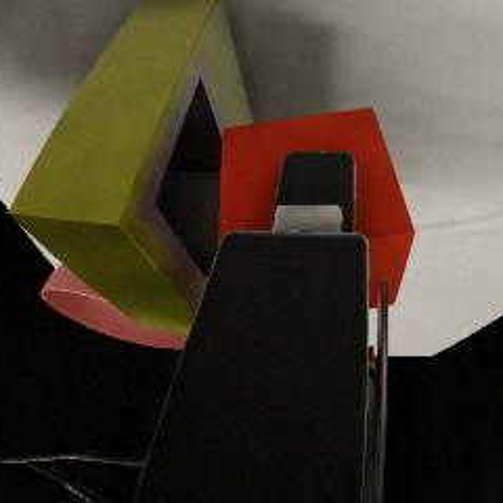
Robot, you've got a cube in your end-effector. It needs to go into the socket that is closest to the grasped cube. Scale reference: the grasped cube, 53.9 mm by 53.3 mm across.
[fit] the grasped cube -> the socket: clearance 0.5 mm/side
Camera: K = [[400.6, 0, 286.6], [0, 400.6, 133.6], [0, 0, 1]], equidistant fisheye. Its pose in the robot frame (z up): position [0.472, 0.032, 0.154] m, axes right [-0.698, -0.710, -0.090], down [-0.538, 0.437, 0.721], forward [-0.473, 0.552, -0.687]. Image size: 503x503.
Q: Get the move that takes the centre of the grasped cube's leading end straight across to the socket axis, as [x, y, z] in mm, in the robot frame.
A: [10.8, -8.3, -11.1]
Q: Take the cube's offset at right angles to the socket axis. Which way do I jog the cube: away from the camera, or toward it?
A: toward
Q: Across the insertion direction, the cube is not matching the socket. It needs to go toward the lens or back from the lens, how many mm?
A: Toward the lens, 5.3 mm.
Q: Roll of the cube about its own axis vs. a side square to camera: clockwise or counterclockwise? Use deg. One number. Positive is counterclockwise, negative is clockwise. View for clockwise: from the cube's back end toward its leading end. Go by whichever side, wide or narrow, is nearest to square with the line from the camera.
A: -33.3
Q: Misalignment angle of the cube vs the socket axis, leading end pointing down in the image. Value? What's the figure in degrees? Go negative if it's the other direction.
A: 8.1
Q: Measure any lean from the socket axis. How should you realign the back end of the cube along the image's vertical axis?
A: Tilt it down
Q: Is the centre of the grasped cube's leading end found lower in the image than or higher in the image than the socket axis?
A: Lower
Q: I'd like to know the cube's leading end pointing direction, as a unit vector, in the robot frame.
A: [0.61, 0.78, 0.18]
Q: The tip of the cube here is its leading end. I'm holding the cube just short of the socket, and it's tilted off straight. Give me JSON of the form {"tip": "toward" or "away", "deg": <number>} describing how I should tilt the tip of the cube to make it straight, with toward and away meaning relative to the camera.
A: {"tip": "away", "deg": 6.1}
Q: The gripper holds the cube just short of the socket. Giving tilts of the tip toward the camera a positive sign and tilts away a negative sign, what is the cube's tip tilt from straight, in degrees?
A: +6.1°
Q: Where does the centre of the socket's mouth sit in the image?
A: x=203, y=184
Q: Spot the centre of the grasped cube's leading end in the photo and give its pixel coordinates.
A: x=238, y=231
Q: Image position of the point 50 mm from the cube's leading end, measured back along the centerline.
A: x=375, y=212
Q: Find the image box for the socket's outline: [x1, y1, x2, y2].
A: [154, 76, 233, 283]
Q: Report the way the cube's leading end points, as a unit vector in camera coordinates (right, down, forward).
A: [-0.99, 0.14, 0.02]
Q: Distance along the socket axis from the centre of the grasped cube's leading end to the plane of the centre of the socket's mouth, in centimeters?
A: 1.16 cm
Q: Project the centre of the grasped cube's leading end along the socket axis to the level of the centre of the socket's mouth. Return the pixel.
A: x=208, y=230
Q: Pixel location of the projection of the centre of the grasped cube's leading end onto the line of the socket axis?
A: x=234, y=184
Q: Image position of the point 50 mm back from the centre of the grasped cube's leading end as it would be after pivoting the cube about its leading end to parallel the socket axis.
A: x=378, y=232
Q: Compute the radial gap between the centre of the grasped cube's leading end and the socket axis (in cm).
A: 1.76 cm
